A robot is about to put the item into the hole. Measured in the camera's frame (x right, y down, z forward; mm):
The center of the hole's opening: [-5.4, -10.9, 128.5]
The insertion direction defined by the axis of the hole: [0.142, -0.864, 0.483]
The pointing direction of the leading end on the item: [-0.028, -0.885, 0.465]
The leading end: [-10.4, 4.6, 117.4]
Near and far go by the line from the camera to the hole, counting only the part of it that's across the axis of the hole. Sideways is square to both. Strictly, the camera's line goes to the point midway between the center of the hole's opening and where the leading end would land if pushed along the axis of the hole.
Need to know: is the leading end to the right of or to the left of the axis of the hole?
left
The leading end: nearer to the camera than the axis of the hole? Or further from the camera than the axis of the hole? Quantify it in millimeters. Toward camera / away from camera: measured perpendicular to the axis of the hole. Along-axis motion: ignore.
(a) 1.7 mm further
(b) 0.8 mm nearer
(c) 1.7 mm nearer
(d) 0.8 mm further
c
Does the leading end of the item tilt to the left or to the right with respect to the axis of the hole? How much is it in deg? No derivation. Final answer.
10 degrees left
